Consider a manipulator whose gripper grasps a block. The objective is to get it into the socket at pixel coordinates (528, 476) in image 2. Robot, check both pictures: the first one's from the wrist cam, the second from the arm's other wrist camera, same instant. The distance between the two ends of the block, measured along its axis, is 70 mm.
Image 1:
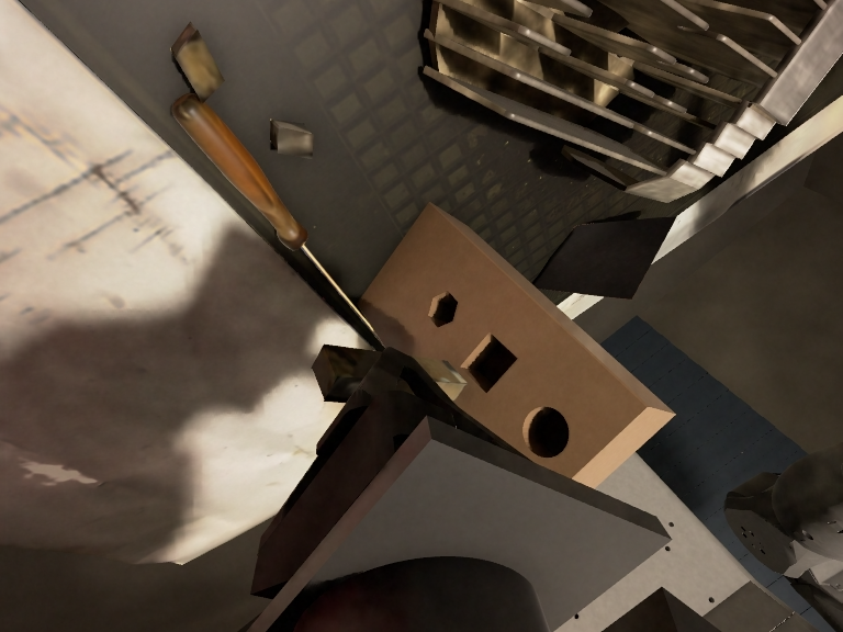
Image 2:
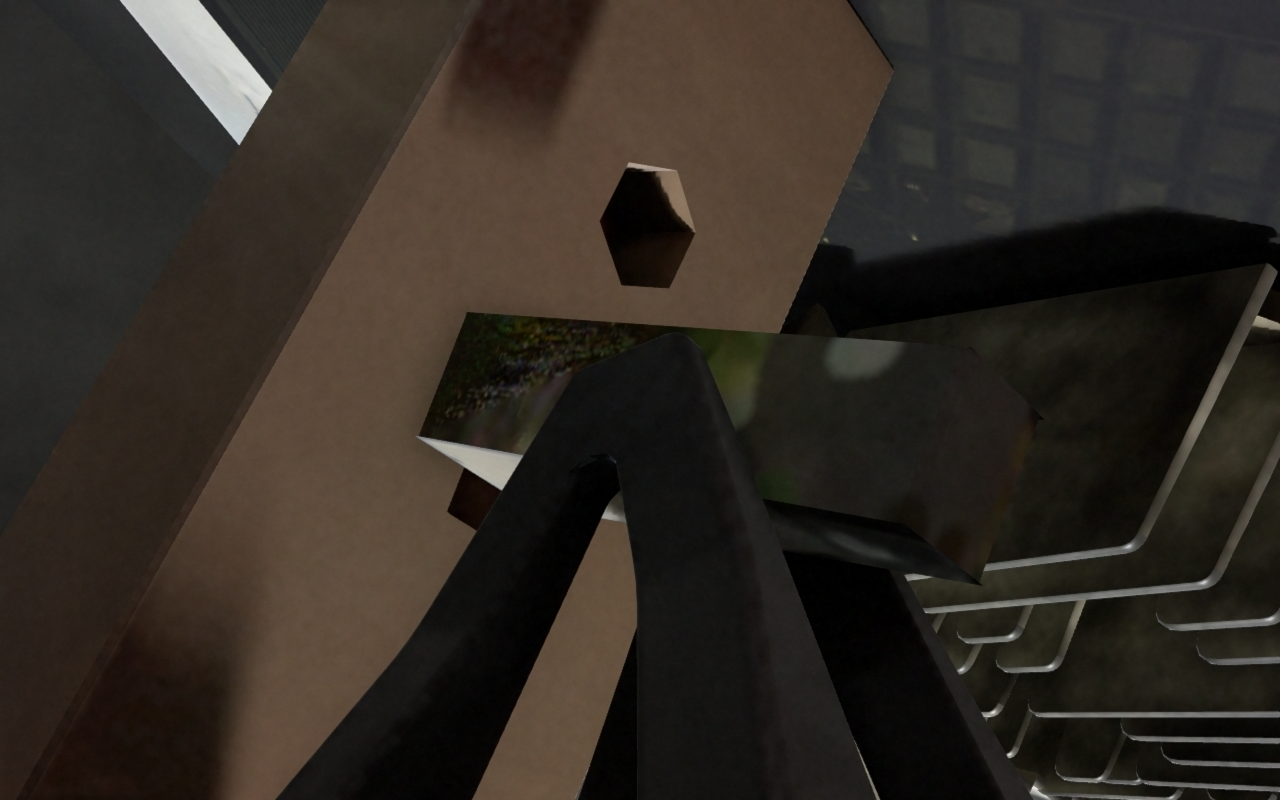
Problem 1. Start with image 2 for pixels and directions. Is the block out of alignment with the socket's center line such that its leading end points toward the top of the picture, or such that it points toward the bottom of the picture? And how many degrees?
Down, 2°
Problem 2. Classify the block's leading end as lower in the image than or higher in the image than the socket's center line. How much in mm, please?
Higher, 7.6 mm
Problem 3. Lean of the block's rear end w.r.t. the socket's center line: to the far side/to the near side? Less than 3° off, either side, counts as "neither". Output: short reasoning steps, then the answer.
Leading end at (492, 410)
50 mm back along its center line: (798, 444)
If it were straight, that would be at (815, 467)
The difference has a component of 20.6 px to the near side
At about 6.2 px/mm, that's 20.6 / 6.2 = 3.3 mm
Its rear end leans asin(3.3 / 50) = 4° that way, so its leading end points to the far side
Answer: Near side
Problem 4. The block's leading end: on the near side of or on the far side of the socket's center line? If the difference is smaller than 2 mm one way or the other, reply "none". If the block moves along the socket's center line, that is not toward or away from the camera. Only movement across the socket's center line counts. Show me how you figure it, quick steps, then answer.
Image 2: leading end at (492, 410), socket at (528, 476)
Image 1: leading end at (447, 386), socket at (487, 362)
Let g be the gap along the axis, d the offset away from image 2's camera, and s the offset downward in image 2
s ≈ -7.6 mm
In image 2 it looks -6.3 mm out along the axis: 0.66 g + 0.75 d + 0.02 s = -6.3
In image 1 it looks 15.8 mm across the axis (down is positive): -0.98 d + 0.21 s = 15.8
Solving: g = 10.9 mm, d = -17.8 mm
Answer: Near side
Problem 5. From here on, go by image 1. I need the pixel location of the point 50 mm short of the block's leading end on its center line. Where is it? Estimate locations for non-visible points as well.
(364, 377)
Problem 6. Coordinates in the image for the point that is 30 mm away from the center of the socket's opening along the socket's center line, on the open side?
(449, 352)
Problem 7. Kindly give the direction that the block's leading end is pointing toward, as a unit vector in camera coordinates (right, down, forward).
[0.70, 0.18, 0.69]
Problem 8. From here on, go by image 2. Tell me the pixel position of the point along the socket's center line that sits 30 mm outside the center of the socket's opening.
(685, 512)
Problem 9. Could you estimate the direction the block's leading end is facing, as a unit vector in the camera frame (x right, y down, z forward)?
[-0.67, -0.06, 0.74]
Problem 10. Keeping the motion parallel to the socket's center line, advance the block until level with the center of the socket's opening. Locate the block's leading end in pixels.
(440, 400)
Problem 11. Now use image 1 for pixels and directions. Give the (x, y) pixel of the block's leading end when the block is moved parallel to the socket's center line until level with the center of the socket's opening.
(461, 388)
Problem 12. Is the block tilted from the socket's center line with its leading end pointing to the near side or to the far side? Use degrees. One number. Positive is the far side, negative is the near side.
-3
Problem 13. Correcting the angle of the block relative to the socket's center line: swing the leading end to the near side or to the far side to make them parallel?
Far side
